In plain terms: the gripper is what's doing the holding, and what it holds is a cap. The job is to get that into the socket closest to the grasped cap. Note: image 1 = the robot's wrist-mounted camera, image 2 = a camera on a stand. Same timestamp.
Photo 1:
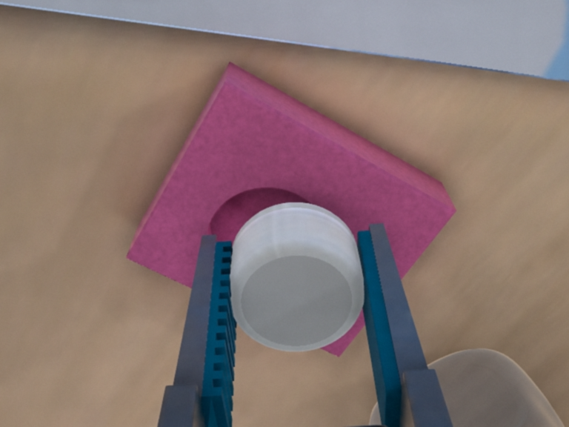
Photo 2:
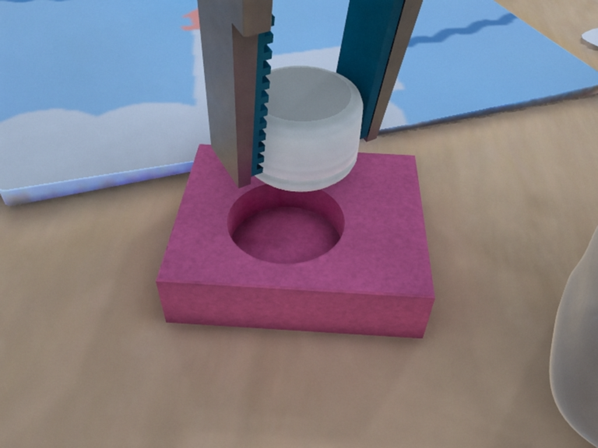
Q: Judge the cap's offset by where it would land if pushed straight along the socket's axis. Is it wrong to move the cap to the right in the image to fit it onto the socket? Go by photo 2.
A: Yes
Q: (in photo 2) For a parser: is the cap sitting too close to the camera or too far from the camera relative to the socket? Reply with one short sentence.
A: It is too far from the camera.
